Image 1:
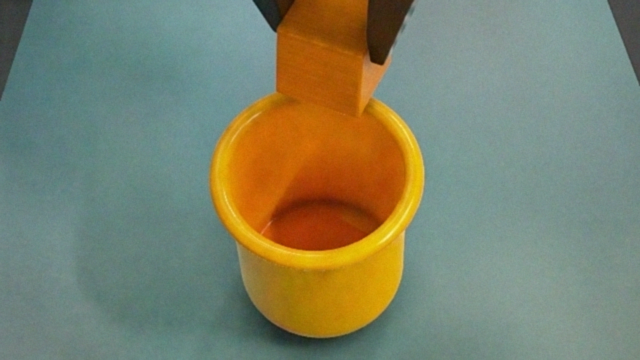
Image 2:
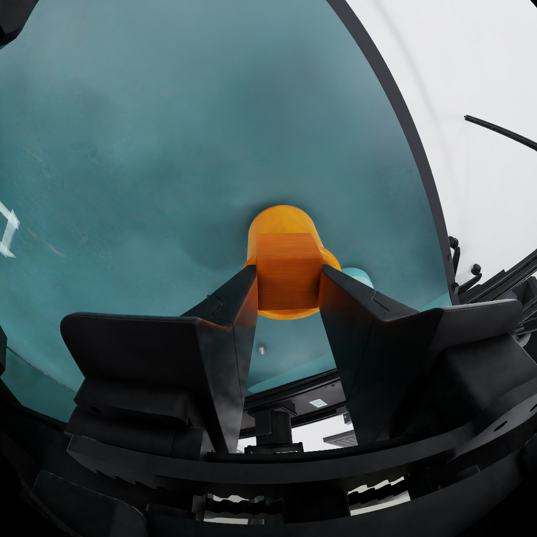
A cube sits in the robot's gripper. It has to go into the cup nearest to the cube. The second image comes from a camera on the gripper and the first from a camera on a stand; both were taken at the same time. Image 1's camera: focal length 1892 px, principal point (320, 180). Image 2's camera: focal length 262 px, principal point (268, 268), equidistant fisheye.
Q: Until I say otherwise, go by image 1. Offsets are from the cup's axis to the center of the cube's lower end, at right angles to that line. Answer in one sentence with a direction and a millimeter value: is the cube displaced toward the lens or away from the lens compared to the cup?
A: It is displaced 26.9 mm away from the lens.
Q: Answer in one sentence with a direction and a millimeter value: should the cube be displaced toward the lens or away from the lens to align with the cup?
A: It should be displaced 26.9 mm toward the lens.
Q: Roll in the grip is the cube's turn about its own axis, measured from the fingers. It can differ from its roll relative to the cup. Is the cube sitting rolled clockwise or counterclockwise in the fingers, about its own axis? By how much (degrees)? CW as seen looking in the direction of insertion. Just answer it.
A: 0 degrees
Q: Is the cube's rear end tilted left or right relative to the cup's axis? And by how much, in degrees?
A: right, 4 degrees
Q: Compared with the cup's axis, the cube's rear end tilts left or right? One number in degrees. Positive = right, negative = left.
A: 4
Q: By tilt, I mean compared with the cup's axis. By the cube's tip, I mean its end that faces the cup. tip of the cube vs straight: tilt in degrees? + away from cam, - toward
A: -10°
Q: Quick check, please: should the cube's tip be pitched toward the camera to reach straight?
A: No
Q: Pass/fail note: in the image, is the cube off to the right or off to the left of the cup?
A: Off to the right
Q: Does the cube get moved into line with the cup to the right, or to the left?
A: left
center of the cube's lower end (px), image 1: (333, 77)
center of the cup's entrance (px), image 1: (316, 171)
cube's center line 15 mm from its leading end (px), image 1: (335, 39)
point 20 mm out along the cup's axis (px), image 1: (313, 132)
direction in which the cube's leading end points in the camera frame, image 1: [-0.03, 0.66, 0.75]
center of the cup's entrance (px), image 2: (291, 288)
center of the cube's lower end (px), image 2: (283, 257)
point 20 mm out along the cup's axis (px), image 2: (295, 315)
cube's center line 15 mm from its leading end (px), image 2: (286, 272)
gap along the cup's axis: 6.4 mm
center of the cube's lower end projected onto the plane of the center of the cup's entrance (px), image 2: (282, 249)
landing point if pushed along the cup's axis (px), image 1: (334, 89)
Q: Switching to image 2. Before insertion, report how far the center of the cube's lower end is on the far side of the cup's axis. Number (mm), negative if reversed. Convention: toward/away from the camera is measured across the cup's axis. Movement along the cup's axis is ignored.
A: -27.6
